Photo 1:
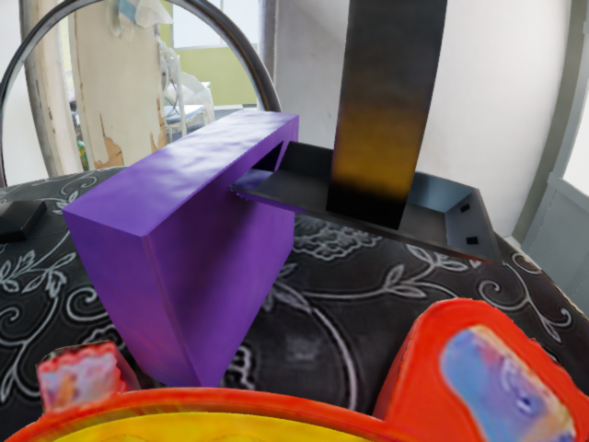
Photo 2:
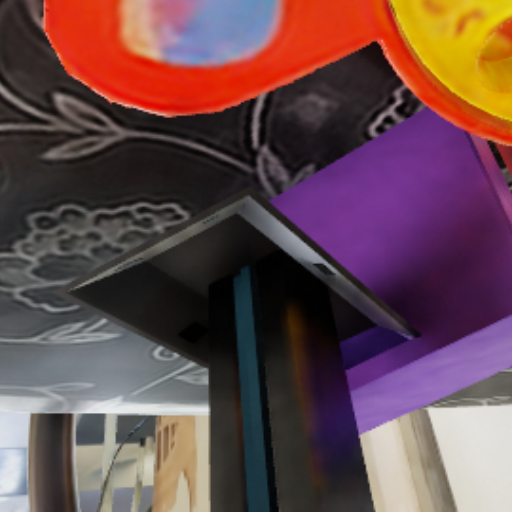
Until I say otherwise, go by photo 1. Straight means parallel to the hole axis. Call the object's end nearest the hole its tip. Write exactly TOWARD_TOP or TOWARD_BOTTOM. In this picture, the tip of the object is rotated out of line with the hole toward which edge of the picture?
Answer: TOWARD_TOP

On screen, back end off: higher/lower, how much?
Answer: Lower, 3.9°

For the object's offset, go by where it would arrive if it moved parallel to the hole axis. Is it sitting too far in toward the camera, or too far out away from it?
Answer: Too far in toward the camera

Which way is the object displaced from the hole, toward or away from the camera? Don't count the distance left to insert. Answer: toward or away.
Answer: toward

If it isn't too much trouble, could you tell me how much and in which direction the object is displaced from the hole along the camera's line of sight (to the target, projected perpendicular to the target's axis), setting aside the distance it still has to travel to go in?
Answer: 1.6 mm toward the camera

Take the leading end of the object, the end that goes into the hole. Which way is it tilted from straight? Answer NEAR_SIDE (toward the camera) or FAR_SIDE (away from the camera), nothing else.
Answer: FAR_SIDE

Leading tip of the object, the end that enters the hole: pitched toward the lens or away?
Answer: Away
